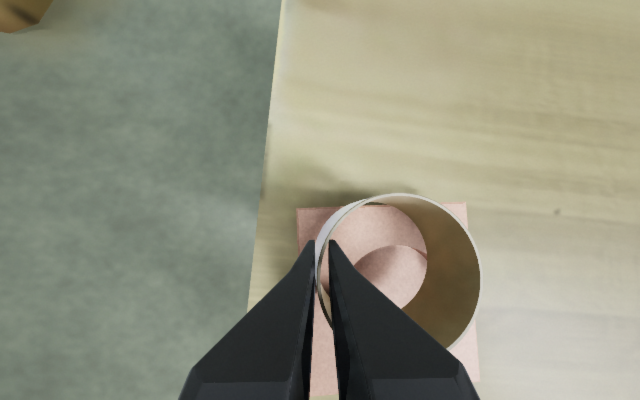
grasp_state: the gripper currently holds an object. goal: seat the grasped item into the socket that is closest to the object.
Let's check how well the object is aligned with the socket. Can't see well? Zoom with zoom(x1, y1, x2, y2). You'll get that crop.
zoom(190, 80, 510, 400)
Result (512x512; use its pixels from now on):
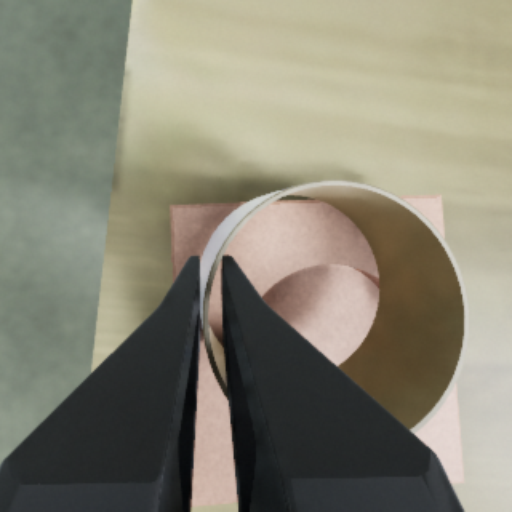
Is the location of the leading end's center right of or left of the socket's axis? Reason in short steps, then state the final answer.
Leading end at [291, 285], socket at [332, 359]
Gap along the axis ≈ 3.2 mm
Pushed straight in, it lands at [289, 284]
Its miss has a component of 41.2 px left
Scale that way ≈ 2.28 px/mm
Offset = 41.2 / 2.28 = 18.1 mm
So: left
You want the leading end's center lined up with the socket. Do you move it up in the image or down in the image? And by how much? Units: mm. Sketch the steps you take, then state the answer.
Leading end at [291, 285], socket at [332, 359]
Gap along the axis ≈ 3.2 mm
Pushed straight in, it lands at [289, 284]
Its miss has a component of 76.2 px up in the image
Scale that way ≈ 2.37 px/mm
Offset = 76.2 / 2.37 = 32.2 mm
So: down, 32.2 mm
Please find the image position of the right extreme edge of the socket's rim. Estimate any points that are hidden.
[423, 357]
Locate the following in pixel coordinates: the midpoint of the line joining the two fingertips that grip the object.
[210, 270]
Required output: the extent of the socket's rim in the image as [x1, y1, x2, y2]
[238, 264, 423, 457]
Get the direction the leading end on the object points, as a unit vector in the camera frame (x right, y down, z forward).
[-0.06, 0.08, 1.00]
